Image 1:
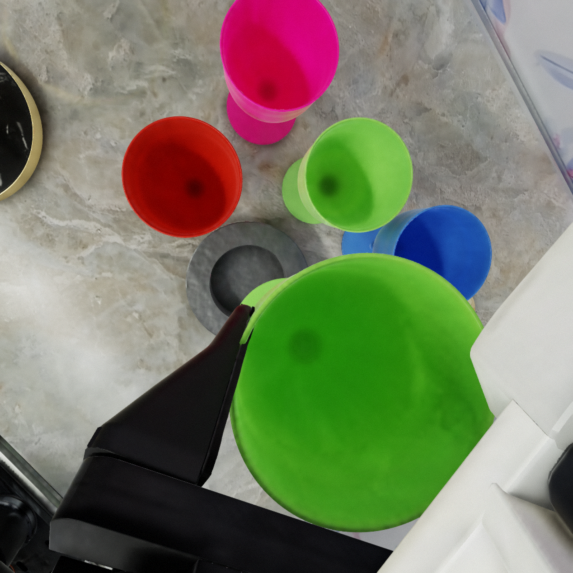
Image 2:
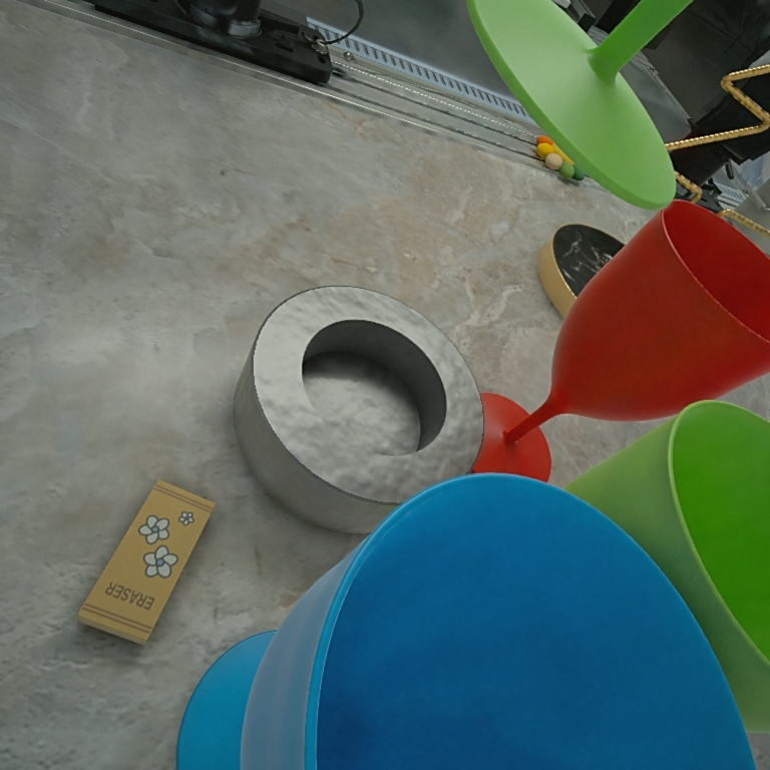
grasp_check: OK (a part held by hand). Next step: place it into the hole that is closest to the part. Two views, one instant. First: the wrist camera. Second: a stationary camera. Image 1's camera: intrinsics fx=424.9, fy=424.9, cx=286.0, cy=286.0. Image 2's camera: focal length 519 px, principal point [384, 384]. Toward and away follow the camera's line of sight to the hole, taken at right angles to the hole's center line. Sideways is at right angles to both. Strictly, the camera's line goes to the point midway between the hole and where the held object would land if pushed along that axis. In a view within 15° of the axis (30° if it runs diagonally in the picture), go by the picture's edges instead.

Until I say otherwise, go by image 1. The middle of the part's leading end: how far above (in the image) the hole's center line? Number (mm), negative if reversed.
-9.3
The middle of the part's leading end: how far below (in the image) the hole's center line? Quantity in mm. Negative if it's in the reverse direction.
9.3
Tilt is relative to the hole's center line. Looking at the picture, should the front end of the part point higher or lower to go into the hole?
higher
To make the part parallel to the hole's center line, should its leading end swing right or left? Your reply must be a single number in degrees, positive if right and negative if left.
1
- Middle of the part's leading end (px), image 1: [287, 333]
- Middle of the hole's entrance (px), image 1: [249, 284]
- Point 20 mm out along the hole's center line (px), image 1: [249, 287]
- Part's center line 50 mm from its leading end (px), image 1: [300, 342]
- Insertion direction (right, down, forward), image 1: [-0.13, -0.16, 0.98]
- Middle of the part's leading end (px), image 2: [576, 90]
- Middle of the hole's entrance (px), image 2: [378, 383]
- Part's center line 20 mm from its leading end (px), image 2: [648, 18]
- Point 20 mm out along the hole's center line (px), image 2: [395, 361]
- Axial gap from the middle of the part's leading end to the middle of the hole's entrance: 159.2 mm
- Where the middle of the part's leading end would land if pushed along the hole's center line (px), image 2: [348, 397]
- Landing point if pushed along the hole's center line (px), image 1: [266, 292]
